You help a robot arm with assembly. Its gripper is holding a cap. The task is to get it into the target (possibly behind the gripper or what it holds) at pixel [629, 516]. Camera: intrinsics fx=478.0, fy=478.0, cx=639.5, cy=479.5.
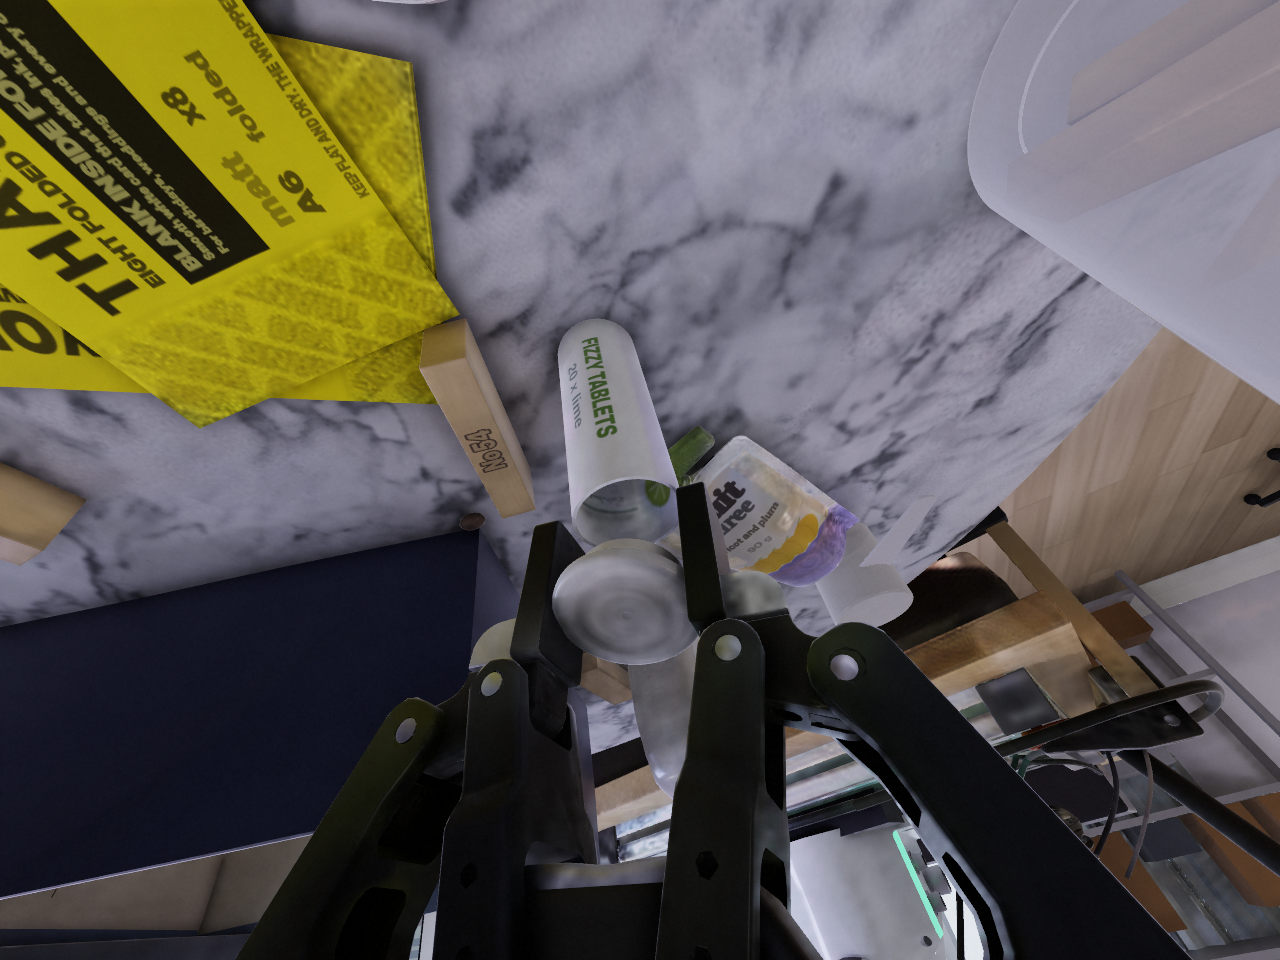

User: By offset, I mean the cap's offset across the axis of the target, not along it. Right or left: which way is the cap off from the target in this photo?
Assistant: It's off to the left.
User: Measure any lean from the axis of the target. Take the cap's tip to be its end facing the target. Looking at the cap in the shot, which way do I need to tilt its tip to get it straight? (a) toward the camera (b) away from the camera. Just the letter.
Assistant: a
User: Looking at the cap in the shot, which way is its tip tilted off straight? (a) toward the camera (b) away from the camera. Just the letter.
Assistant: b
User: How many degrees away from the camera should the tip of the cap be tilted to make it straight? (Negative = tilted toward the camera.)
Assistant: -16°
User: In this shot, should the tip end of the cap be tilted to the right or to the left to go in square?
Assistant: It should be tilted to the left.
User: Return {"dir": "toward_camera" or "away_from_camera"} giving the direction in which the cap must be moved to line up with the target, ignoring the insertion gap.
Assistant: {"dir": "toward_camera"}
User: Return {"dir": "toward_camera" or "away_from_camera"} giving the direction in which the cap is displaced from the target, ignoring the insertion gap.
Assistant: {"dir": "away_from_camera"}
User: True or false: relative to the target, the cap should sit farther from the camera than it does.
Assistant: False
